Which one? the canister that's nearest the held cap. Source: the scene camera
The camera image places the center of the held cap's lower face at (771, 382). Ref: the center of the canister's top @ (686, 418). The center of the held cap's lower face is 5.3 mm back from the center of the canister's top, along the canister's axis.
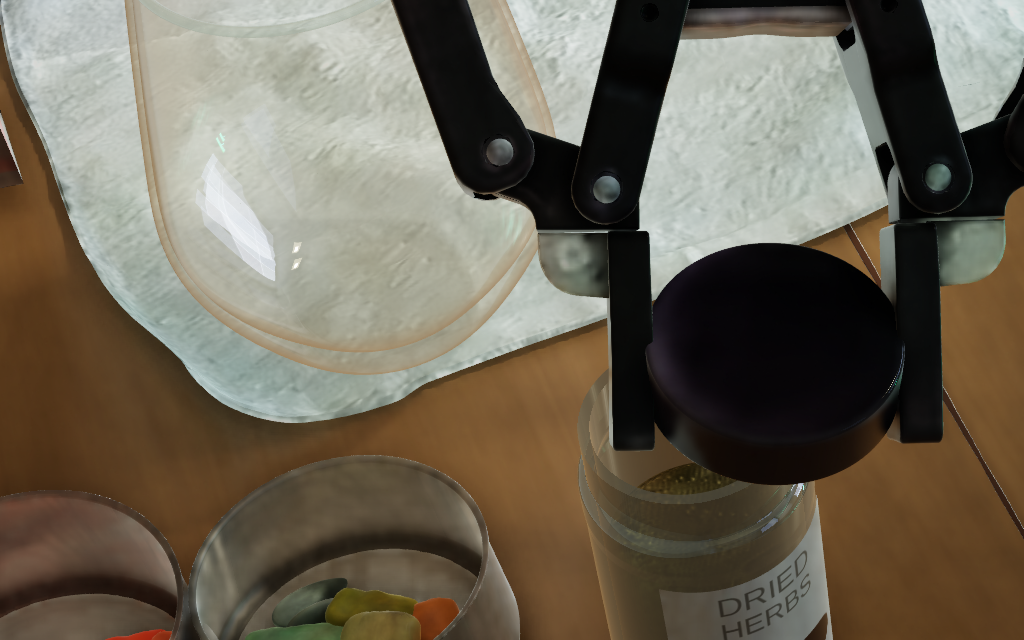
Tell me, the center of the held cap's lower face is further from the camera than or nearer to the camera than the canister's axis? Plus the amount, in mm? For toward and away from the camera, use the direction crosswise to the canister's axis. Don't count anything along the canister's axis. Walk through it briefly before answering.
Lower end at (771, 382), canister at (686, 418)
Gap along the axis ≈ 5.3 mm
Pushed straight on, it lands at (773, 402)
Its miss has a component of 4.0 px further from the camera
Scale that way ≈ 4.3 px/mm
Offset = 4.0 / 4.3 = 0.9 mm
=> 0.9 mm further

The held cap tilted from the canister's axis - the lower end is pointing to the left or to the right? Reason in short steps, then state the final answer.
Lower end at (771, 382)
10 mm back along its center line: (774, 346)
If it were straight, that would be at (766, 343)
The difference has a component of 7.3 px to the right
At about 5.92 px/mm, that's 7.3 / 5.92 = 1.2 mm
Its top leans asin(1.2 / 10) = 7° that way, so its lower end points to the left
=> Left

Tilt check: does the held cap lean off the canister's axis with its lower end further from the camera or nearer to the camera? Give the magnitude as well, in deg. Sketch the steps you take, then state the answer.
Lower end at (771, 382)
10 mm back along its center line: (774, 346)
If it were straight, that would be at (766, 343)
The difference has a component of 3.5 px nearer to the camera
At about 4.32 px/mm, that's 3.5 / 4.32 = 0.8 mm
Its top leans asin(0.8 / 10) = 5° that way, so its lower end points further from the camera
=> 5 degrees further
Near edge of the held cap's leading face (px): (785, 486)
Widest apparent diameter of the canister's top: 221 px
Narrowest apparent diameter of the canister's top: 163 px
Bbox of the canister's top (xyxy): [579, 338, 795, 503]
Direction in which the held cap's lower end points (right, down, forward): [0.02, 0.63, 0.77]
